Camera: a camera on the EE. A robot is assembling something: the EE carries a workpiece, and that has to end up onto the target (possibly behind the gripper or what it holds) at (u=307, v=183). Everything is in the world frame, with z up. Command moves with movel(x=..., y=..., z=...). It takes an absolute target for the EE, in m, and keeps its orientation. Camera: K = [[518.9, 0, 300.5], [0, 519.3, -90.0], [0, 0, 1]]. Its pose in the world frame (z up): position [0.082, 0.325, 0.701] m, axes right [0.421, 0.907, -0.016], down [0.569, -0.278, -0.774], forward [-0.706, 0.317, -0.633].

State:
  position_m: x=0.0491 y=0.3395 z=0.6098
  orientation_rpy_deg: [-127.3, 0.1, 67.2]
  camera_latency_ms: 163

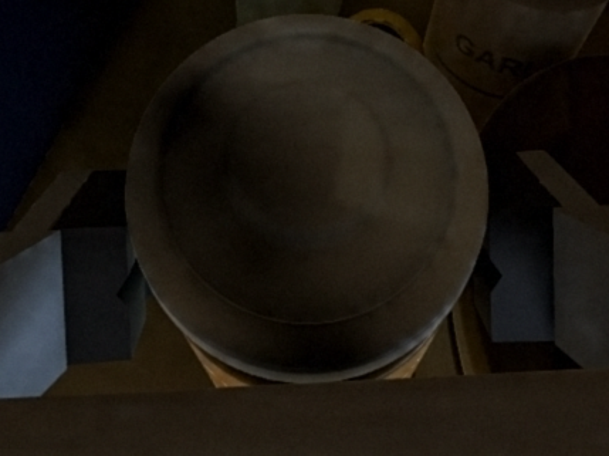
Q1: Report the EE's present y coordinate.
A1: 0.3395
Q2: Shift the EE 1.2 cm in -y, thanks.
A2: movel(x=0.0491, y=0.3275, z=0.6098)
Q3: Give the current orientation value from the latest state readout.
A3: [-127.3, 0.1, 67.2]
